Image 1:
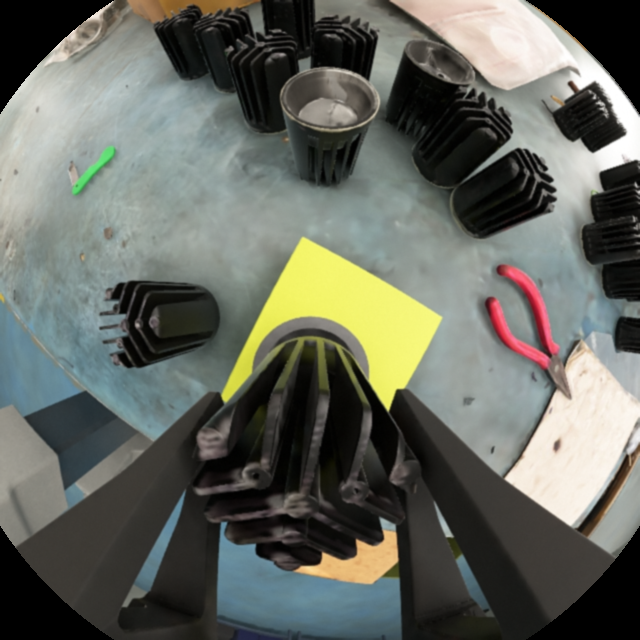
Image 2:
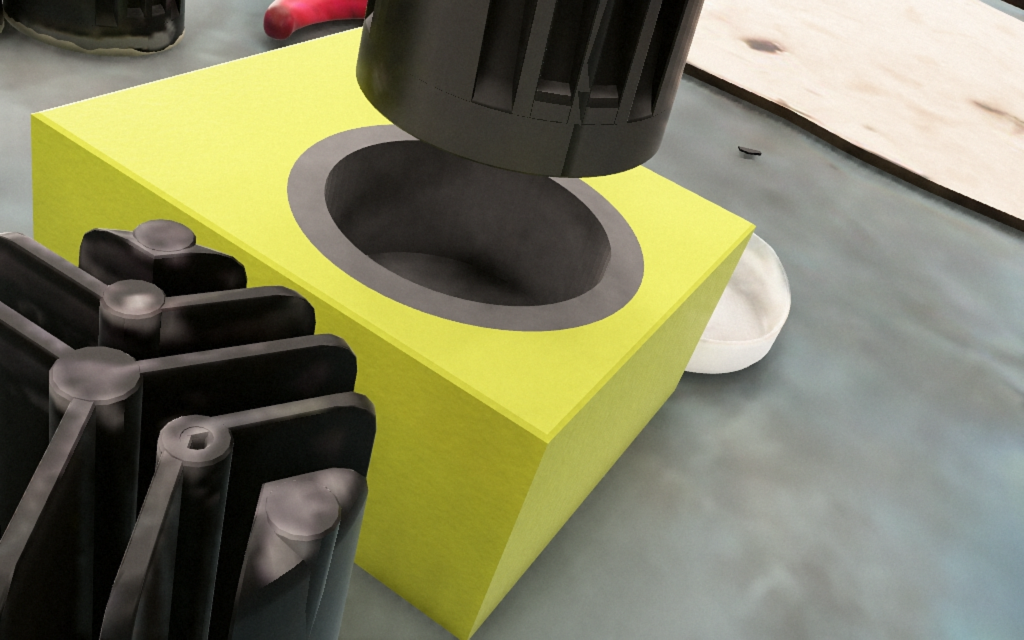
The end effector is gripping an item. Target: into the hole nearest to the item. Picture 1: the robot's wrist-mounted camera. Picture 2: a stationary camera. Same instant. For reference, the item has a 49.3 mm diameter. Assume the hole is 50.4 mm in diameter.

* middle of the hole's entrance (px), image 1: (310, 375)
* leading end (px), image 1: (309, 391)
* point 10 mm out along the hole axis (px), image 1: (310, 381)
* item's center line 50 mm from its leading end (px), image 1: (306, 444)
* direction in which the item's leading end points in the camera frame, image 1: [-0.02, -0.02, 1.00]
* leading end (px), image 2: (511, 98)
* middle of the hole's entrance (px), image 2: (471, 214)
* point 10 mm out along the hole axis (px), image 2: (486, 164)
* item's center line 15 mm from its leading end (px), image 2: (533, 6)
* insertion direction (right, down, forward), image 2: [-0.27, 0.77, 0.58]
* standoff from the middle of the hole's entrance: 22 mm
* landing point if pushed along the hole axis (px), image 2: (477, 216)
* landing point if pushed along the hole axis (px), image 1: (310, 377)

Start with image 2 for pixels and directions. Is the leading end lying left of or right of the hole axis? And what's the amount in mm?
right, 1 mm

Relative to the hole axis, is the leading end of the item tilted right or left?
right

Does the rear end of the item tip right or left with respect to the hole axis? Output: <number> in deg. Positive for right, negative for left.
-3

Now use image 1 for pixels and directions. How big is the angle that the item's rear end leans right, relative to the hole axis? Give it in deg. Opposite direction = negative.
0
